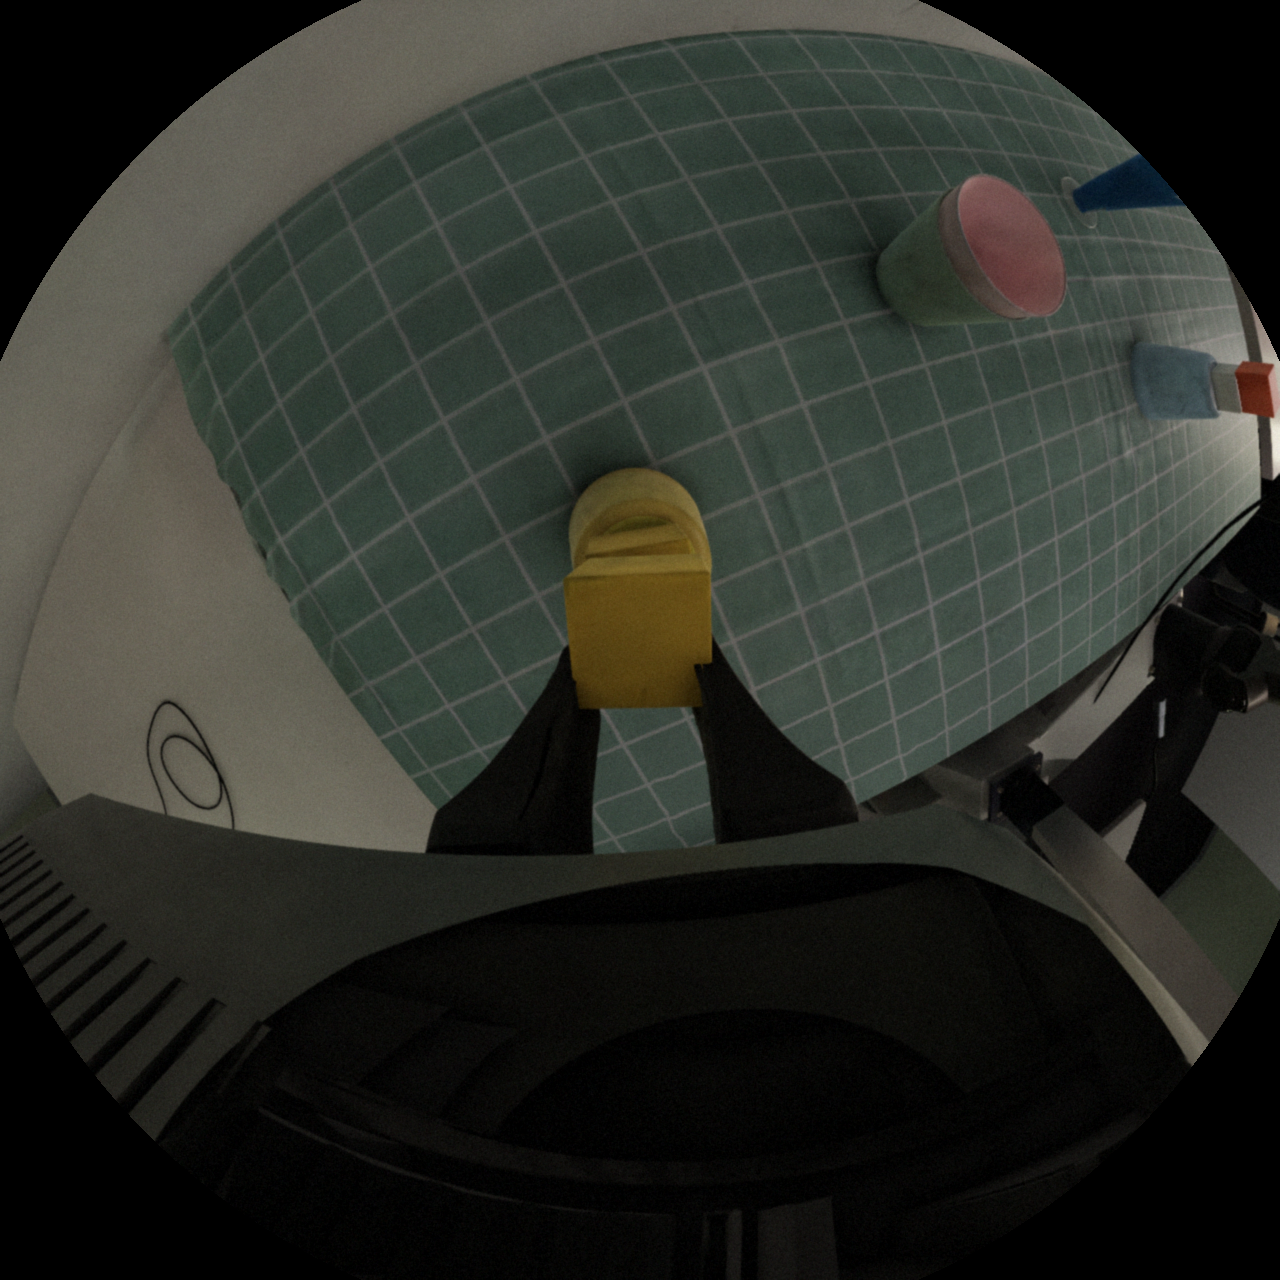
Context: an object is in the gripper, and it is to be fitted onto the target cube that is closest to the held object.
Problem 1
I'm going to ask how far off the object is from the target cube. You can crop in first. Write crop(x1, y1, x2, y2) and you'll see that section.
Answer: crop(520, 480, 740, 700)
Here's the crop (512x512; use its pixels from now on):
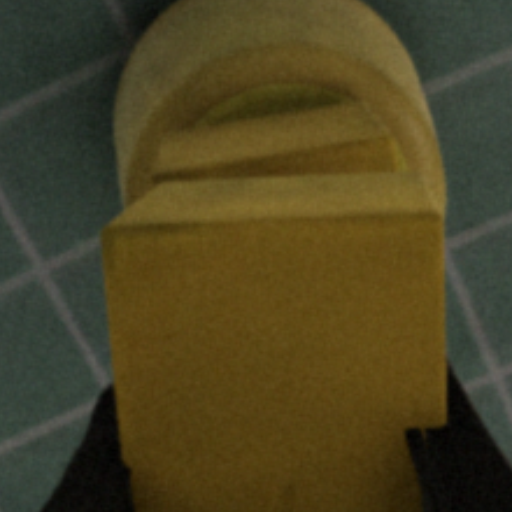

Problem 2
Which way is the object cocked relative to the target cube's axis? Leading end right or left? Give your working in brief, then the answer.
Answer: Leading end at [295, 303]
30 mm back along its center line: [280, 369]
If it were straight, that would be at [311, 393]
The difference has a component of 25.9 px left
At about 9.29 px/mm, that's 25.9 / 9.29 = 2.8 mm
Its back end leans asin(2.8 / 30) = 5° that way, so its leading end points right
So: Right

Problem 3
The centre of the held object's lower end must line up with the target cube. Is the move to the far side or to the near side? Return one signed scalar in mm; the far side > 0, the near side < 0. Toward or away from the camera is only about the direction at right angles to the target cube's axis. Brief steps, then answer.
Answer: Leading end at [295, 303], target cube at [291, 270]
Gap along the axis ≈ 13.2 mm
Pushed straight on, it lands at [290, 273]
Its miss has a component of 3.3 px to the far side
Scale that way ≈ 6.61 px/mm
Offset = 3.3 / 6.61 = 0.5 mm
So: -0.5

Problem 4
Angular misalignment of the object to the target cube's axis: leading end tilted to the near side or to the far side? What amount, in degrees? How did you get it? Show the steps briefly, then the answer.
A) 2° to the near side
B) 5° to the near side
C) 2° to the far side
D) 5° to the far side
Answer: If it were straight, the object would be seen about 19° from end-on
It's seen about 14° from end-on
Its back end leans 19 - 14 = 5° to the near side, so its leading end points to the far side
So: D

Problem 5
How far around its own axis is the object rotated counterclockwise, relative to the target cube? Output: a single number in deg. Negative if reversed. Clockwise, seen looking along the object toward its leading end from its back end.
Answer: -6

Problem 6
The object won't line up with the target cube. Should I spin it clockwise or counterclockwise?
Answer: Spin it 6° counterclockwise.

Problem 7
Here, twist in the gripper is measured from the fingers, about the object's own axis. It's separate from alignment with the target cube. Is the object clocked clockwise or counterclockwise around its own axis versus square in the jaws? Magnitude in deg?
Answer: 5° clockwise

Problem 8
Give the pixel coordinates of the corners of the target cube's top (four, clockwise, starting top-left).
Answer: [148, 175], [395, 134], [424, 360], [193, 398]

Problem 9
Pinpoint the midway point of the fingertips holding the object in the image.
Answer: [292, 413]

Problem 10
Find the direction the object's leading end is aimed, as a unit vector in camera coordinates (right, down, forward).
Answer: [0.07, -0.30, 0.95]

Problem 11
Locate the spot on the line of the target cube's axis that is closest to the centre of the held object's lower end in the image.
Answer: [296, 299]
